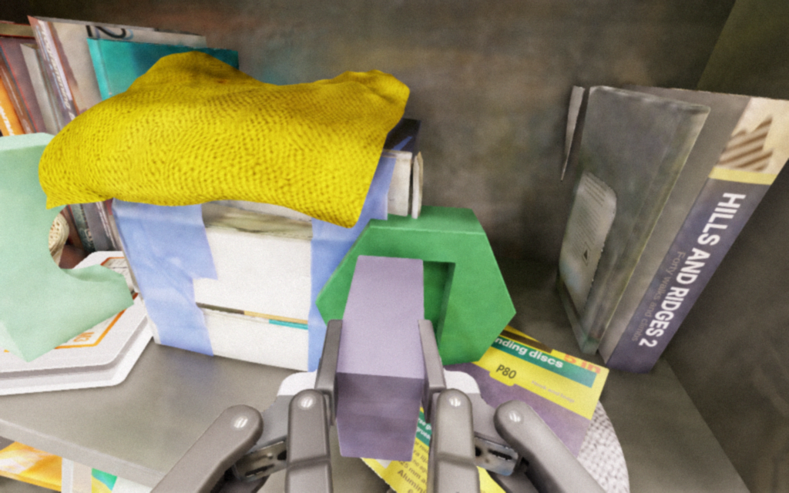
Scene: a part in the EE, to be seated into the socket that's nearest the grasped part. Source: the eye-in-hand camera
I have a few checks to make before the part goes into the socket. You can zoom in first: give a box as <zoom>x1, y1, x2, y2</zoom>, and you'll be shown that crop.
<zoom>180, 113, 560, 493</zoom>
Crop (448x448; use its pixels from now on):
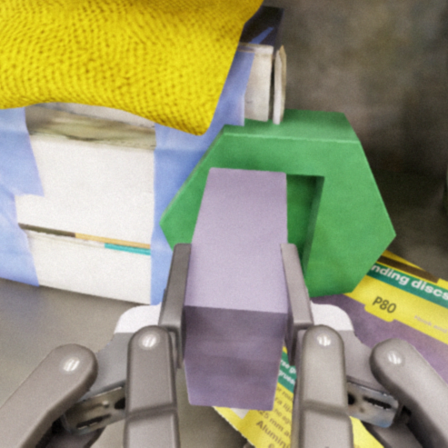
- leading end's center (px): (245, 224)
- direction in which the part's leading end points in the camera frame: [0.06, -0.58, 0.81]
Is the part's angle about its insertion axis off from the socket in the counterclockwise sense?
Yes.
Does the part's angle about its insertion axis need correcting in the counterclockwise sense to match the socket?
No.
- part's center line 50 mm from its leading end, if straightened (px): (245, 300)
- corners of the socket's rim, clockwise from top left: (248, 171), (325, 176), (305, 279), (240, 276)
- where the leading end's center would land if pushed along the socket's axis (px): (245, 204)
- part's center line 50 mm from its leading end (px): (237, 308)
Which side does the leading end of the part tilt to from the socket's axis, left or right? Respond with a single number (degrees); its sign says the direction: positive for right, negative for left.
5
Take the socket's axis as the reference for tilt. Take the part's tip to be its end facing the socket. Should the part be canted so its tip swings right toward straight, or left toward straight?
Left
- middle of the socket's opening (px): (279, 230)
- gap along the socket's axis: 18.0 mm
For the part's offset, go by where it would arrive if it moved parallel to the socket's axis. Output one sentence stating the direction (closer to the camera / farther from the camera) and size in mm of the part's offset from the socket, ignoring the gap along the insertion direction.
The part is 20.2 mm closer to the camera.
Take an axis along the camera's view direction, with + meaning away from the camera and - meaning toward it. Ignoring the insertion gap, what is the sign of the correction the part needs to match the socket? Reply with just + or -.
+
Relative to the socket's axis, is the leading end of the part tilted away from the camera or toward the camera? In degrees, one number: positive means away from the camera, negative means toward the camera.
-6
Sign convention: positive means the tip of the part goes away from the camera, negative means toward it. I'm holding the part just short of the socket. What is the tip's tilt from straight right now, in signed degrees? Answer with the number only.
-6
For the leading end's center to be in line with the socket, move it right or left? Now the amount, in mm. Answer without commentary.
right, 18.8 mm
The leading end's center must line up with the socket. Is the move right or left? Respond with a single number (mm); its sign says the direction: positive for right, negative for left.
18.8
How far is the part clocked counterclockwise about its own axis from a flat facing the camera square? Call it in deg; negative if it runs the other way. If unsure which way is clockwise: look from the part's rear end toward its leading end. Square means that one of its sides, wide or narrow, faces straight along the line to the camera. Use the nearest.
3
